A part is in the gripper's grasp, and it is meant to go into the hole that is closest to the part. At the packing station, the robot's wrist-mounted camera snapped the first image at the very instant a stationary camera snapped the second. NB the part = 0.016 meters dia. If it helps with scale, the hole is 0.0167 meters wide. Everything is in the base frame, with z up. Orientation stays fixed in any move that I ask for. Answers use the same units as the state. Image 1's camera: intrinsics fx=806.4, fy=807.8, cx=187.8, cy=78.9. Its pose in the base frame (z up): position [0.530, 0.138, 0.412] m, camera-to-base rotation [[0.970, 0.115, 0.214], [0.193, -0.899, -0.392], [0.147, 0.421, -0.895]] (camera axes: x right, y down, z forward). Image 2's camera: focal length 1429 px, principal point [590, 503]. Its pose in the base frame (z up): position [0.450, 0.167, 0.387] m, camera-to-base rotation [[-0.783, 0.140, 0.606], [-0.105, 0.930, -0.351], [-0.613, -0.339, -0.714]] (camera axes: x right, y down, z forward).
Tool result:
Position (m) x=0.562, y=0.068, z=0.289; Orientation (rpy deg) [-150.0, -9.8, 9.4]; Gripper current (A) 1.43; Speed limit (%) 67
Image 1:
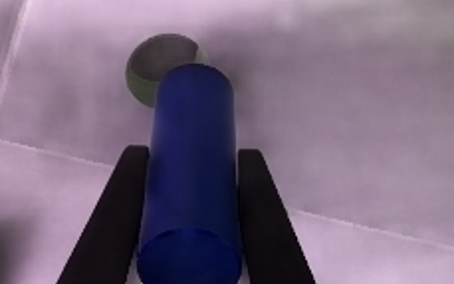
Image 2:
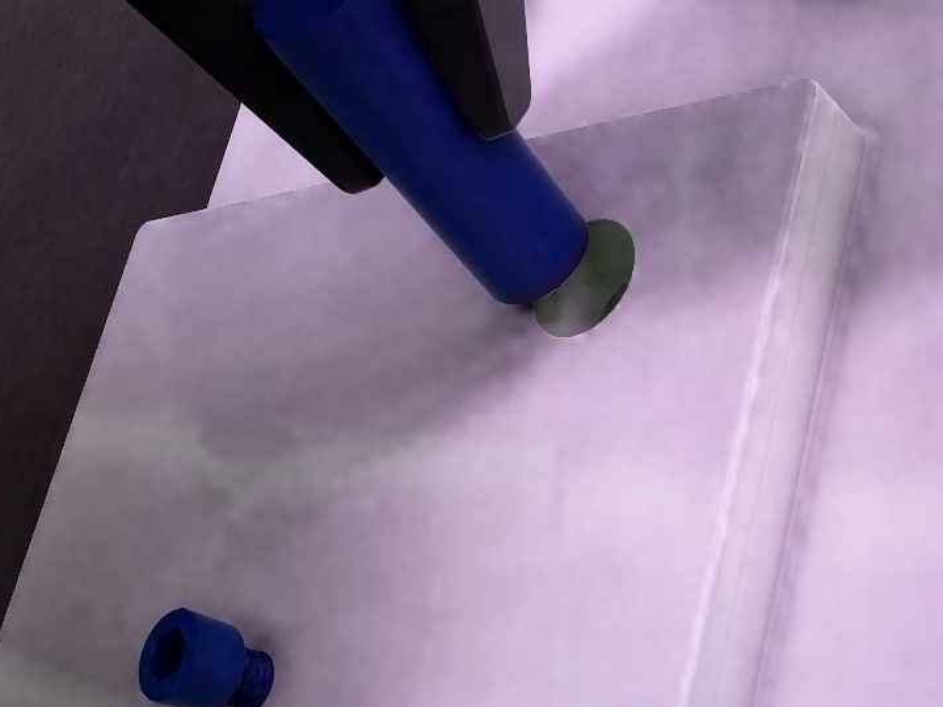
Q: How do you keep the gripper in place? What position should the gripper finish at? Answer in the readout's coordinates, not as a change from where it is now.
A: x=0.562, y=0.068, z=0.289
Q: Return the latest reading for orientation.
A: [-150.0, -9.8, 9.4]
